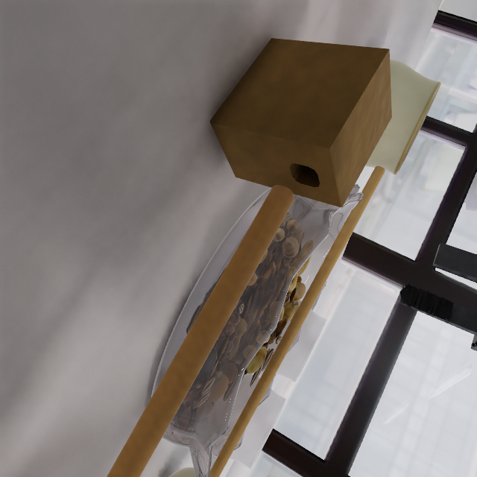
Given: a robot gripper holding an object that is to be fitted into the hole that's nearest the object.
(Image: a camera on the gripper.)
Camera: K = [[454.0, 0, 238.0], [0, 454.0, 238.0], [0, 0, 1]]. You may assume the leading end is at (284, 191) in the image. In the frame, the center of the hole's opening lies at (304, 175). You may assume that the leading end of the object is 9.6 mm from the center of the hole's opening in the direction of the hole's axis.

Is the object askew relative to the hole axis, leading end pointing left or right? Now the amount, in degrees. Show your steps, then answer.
Leading end at (284, 191)
50 mm back along its center line: (204, 332)
If it were straight, that would be at (199, 328)
The difference has a component of 6.5 px right
At about 3.62 px/mm, that's 6.5 / 3.62 = 1.8 mm
Its rear end leans asin(1.8 / 50) = 2° that way, so its leading end points left
Answer: Left, 2°
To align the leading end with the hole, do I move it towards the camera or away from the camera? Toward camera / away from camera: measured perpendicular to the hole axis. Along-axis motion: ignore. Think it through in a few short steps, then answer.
Leading end at (284, 191), hole at (304, 175)
Gap along the axis ≈ 9.6 mm
Pushed straight in, it lands at (298, 168)
Its miss has a component of 3.1 px towards the camera
Scale that way ≈ 1.64 px/mm
Offset = 3.1 / 1.64 = 1.9 mm
Answer: Away
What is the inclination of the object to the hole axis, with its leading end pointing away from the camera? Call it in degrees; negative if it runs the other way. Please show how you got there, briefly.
If it were straight, the object would be seen about 62° from end-on
It's seen about 64° from end-on
Its rear end leans 64 - 62 = 2° away from the camera, so its leading end points towards the camera
Answer: -2
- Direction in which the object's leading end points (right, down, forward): [0.48, -0.82, 0.31]
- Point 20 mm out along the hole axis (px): (275, 223)
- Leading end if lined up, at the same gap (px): (290, 198)
